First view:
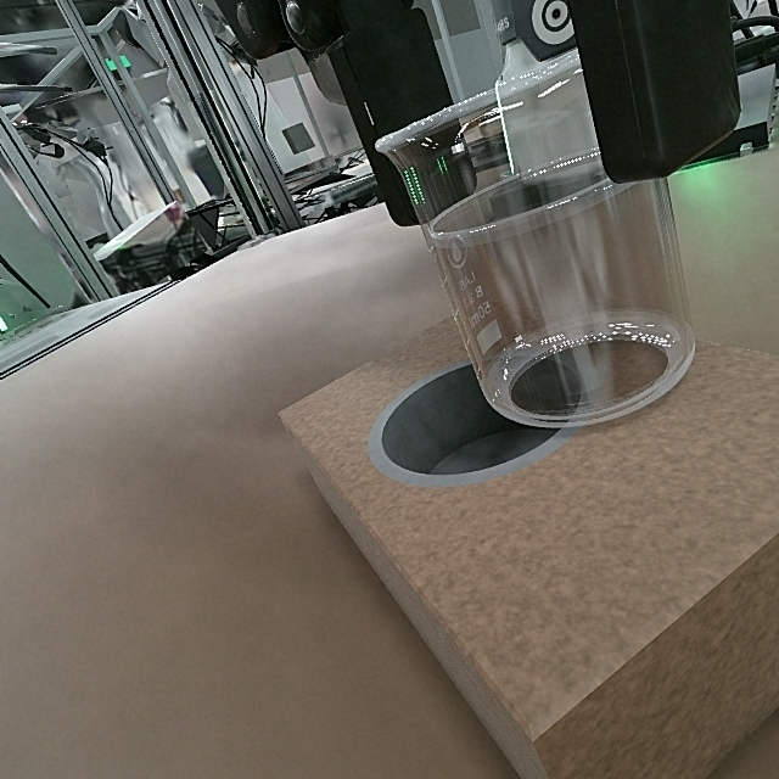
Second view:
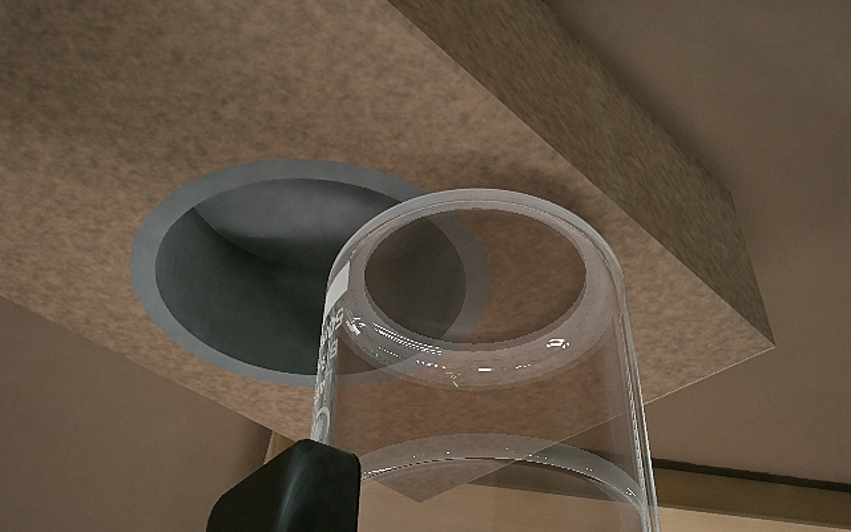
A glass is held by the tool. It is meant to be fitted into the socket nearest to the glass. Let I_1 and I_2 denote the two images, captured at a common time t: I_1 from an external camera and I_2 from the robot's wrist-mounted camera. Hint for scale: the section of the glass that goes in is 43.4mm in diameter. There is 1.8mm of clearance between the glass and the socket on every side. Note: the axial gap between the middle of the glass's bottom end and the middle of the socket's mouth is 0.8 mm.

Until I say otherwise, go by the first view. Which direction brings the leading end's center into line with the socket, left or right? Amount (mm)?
25 mm left
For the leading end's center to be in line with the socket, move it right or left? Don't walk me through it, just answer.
left
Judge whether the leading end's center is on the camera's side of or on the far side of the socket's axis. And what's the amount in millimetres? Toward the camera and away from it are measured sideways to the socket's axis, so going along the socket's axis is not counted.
2 mm to the camera's side
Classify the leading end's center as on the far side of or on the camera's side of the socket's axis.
camera's side
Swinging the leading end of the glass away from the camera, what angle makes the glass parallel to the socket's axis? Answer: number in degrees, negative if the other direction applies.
1
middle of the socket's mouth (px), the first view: (475, 408)
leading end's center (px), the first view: (585, 378)
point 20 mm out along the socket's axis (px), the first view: (448, 332)
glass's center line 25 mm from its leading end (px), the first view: (555, 272)
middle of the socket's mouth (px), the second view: (312, 288)
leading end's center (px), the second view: (474, 277)
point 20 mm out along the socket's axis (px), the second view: (302, 400)
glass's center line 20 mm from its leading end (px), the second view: (476, 389)
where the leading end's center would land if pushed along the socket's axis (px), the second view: (474, 273)
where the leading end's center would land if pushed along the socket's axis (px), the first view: (586, 380)
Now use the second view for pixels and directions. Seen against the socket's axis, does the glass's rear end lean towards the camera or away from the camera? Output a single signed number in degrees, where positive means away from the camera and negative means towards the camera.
-1
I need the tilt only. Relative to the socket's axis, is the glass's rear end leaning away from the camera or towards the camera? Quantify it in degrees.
1 degree towards
